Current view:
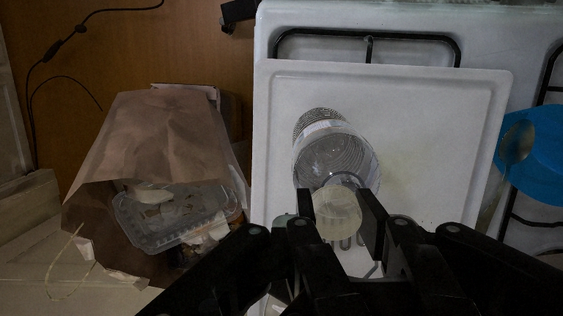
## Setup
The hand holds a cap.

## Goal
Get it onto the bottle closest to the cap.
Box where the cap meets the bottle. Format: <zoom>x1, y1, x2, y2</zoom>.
<zoom>270, 150, 390, 270</zoom>
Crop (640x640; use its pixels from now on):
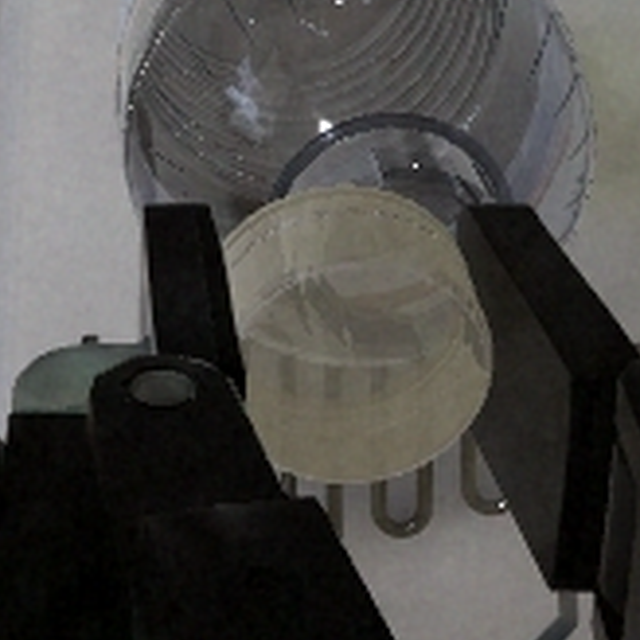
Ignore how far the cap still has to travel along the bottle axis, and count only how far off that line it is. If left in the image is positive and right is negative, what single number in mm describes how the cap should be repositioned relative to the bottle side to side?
-7.9 mm
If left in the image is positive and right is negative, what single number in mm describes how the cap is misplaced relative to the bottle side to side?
+7.9 mm
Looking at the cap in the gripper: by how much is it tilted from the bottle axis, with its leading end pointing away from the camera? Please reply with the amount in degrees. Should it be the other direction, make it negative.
-9
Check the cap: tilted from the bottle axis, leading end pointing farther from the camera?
no
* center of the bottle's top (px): (404, 271)
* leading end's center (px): (334, 301)
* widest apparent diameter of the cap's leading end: 269 px
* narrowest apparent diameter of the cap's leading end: 223 px
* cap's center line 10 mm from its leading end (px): (351, 358)
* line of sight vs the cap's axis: 35°
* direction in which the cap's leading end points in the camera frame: [0.00, -0.41, 0.91]
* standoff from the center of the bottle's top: 7.5 mm
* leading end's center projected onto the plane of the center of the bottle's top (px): (326, 271)
